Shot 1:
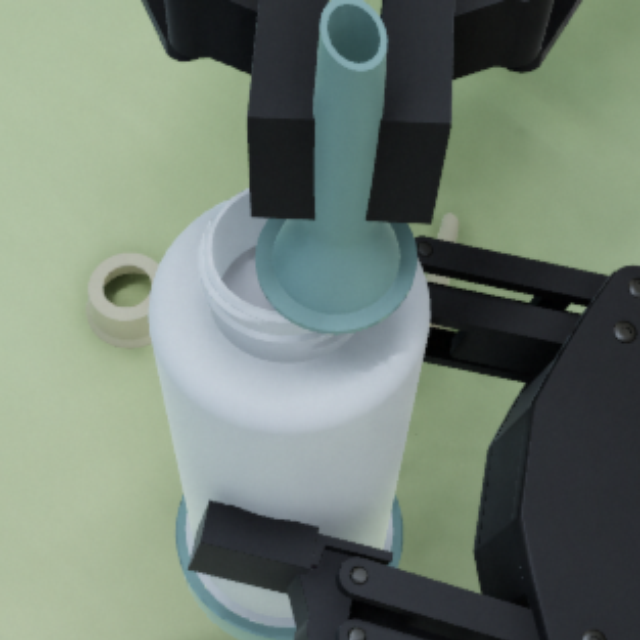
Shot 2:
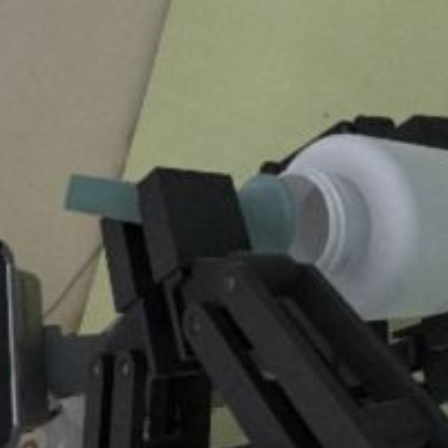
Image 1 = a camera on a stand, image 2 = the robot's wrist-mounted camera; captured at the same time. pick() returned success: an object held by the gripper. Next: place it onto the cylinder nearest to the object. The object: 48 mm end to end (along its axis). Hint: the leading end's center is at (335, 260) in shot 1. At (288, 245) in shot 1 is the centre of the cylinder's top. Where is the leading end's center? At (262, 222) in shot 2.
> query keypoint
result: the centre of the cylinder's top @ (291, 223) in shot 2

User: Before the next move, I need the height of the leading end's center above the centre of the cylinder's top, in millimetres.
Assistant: 1.6 mm
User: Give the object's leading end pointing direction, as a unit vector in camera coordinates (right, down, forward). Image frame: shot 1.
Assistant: [0.06, 0.29, 0.96]
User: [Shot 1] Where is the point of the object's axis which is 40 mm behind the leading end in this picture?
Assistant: (350, 75)
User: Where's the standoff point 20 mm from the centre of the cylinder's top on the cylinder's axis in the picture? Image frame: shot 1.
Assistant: (286, 152)
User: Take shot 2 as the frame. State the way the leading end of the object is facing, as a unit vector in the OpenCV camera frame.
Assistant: [0.79, 0.22, 0.58]
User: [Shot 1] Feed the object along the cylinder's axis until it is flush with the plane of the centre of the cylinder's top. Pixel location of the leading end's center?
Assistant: (335, 267)
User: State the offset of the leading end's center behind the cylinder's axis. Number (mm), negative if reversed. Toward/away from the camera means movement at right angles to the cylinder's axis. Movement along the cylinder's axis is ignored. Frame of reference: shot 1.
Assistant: -3.5
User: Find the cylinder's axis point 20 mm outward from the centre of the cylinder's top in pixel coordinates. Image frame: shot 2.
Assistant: (220, 218)
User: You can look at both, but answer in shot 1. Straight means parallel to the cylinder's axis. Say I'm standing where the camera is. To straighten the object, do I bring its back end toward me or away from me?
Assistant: Away
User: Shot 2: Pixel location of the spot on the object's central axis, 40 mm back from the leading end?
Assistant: (100, 196)
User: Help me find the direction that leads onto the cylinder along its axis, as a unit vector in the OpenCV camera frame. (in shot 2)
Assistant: [0.76, 0.15, 0.63]
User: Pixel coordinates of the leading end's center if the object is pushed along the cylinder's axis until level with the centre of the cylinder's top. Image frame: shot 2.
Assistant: (267, 223)
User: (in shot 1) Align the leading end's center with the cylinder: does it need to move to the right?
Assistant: No
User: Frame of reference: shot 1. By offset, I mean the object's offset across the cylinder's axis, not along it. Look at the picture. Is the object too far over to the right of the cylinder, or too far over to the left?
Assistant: right
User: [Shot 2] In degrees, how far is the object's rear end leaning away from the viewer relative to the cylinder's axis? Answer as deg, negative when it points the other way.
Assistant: 3.2
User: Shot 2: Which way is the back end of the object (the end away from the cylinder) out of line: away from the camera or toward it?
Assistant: Away from the camera
